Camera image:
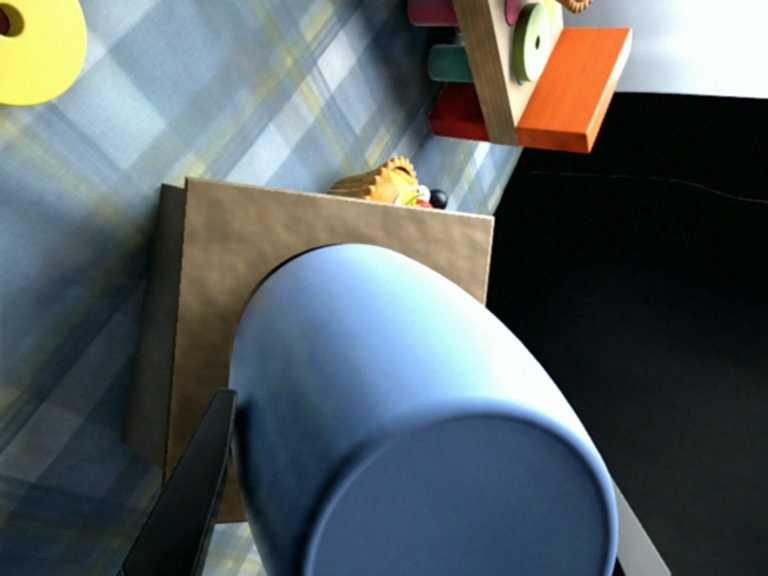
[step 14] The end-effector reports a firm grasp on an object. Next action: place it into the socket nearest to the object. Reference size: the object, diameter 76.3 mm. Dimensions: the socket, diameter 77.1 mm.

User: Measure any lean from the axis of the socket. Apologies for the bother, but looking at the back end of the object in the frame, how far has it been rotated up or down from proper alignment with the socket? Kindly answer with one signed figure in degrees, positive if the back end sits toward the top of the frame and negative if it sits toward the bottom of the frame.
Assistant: -4°
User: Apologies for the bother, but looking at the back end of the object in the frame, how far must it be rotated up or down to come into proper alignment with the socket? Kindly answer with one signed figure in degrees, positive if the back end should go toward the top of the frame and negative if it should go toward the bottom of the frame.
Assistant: +4°
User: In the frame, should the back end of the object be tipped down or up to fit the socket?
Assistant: up
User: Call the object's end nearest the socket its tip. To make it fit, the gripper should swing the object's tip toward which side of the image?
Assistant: Left
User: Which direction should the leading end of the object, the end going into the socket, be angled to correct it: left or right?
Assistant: left
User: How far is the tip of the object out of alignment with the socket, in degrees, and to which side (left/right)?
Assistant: 6 degrees, right
